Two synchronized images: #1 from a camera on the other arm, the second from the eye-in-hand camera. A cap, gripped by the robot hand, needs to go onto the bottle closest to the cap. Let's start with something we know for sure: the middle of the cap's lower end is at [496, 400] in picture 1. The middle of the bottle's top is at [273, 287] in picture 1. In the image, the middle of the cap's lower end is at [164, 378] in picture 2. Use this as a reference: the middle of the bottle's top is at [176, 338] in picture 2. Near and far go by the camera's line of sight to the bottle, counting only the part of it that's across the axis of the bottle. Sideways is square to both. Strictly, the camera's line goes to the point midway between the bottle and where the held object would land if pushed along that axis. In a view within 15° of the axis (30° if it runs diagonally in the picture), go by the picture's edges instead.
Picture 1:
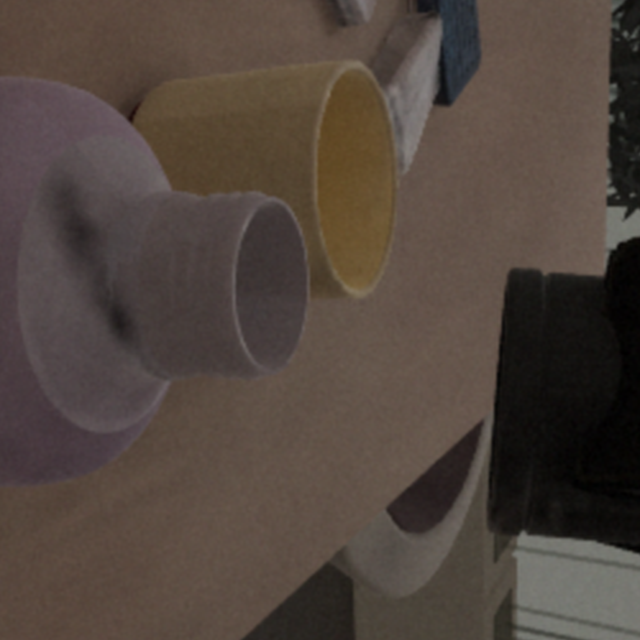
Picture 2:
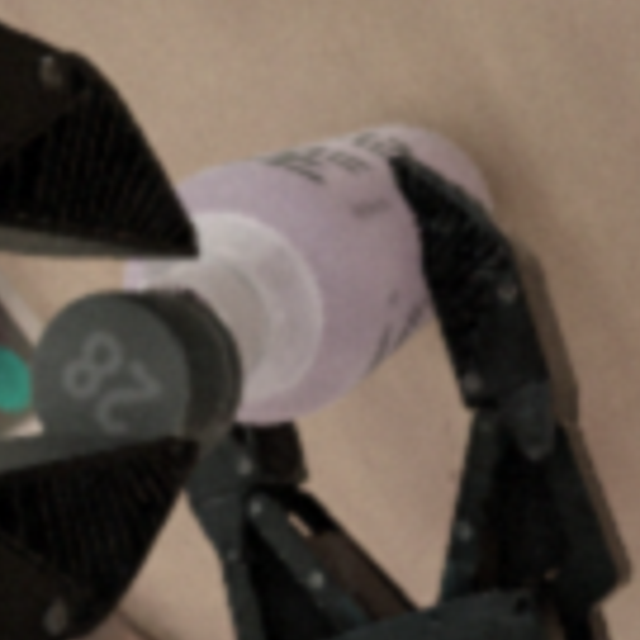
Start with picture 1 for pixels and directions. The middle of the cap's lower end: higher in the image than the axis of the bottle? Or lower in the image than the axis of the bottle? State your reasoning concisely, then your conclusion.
Leading end at [496, 400], bottle at [273, 287]
Gap along the axis ≈ 30.9 mm
Pushed straight on, it lands at [257, 384]
Its miss has a component of 97.8 px toward the bottom of the picture
Scale that way ≈ 7.54 px/mm
Offset = 97.8 / 7.54 = 13.0 mm
So: lower

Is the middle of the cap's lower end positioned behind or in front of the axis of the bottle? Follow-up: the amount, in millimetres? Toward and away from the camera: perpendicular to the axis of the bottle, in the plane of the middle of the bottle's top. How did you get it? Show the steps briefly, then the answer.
Picture 1: leading end at [496, 400], bottle at [273, 287]
Picture 2: leading end at [164, 378], bottle at [176, 338]
Let g be the gap along the axis, d the offset away from picture 1's camera, and s the offset downward in picture 1
s ≈ 13.0 mm
In picture 1 it looks 26.0 mm out along the axis: 0.9 g + 0.44 d - 0.02 s = 26.0
In picture 2 it looks 5.2 mm across the axis (down is positive): -0.99 d + 0.14 s = 5.2
Solving: g = 30.8 mm, d = -3.4 mm
So: in front, 3.4 mm

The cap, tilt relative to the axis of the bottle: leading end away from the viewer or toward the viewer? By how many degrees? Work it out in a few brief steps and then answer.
If it were straight, the cap would be seen about 77° from end-on
It's seen about 91° from end-on
Its tail end leans 91 - 77 = 14° away from the viewer, so its leading end points toward the viewer
So: toward, 14°

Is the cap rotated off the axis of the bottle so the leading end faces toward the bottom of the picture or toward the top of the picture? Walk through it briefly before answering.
Leading end at [496, 400]
10 mm back along its center line: [588, 407]
If it were straight, that would be at [588, 406]
The difference has a component of 2.7 px toward the bottom of the picture
At about 8.9 px/mm, that's 2.7 / 8.9 = 0.3 mm
Its tail end leans asin(0.3 / 10) = 2° that way, so its leading end points toward the top of the picture
So: up
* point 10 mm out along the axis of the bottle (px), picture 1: [343, 287]
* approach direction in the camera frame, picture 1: [-0.87, -0.05, 0.49]
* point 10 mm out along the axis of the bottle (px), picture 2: [152, 350]
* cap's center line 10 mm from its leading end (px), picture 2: [132, 380]
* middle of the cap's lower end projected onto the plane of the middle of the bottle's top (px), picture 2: [238, 335]
